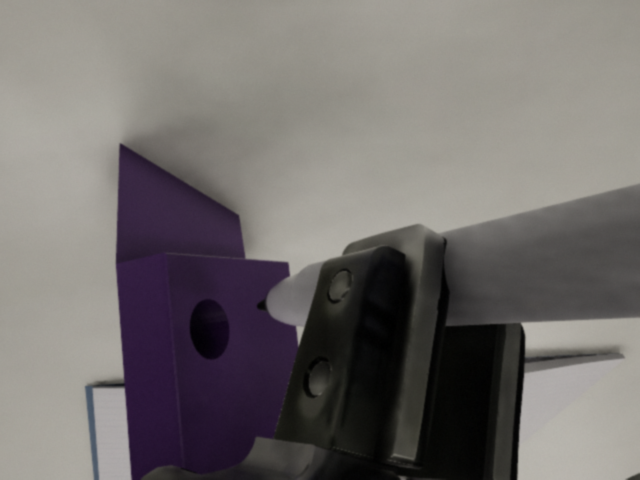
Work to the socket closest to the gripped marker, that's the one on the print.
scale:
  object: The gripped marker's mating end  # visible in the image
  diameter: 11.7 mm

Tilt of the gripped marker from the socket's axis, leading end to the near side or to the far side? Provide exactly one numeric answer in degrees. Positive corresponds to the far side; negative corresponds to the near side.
+25

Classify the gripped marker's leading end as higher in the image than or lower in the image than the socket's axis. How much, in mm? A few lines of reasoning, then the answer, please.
Leading end at [261, 305], socket at [210, 328]
Gap along the axis ≈ 13.2 mm
Pushed straight in, it lands at [223, 311]
Its miss has a component of 15.1 px toward the top of the picture
Scale that way ≈ 3.61 px/mm
Offset = 15.1 / 3.61 = 4.2 mm
So: 4.2 mm higher

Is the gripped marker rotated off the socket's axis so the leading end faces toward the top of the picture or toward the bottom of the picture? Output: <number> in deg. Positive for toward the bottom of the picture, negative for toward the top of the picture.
-1

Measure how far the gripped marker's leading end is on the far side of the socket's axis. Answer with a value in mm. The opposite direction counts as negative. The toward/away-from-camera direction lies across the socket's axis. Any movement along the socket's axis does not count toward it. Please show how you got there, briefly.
Leading end at [261, 305], socket at [210, 328]
Gap along the axis ≈ 13.2 mm
Pushed straight in, it lands at [223, 311]
Its miss has a component of 15.5 px to the far side
Scale that way ≈ 2.31 px/mm
Offset = 15.5 / 2.31 = 6.7 mm
So: +6.7

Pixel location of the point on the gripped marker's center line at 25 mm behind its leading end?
[314, 298]

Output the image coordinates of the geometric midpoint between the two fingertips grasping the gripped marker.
[432, 265]

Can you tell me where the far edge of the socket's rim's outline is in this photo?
[229, 325]

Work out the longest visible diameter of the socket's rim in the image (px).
61

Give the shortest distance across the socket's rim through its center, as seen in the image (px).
39

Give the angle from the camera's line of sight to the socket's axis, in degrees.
50

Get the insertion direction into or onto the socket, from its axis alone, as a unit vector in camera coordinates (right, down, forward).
[-0.86, 0.18, 0.47]

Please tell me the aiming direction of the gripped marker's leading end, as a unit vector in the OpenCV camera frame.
[-0.58, 0.16, 0.80]

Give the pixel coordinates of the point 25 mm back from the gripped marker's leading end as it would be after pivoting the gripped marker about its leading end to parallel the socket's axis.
[342, 292]
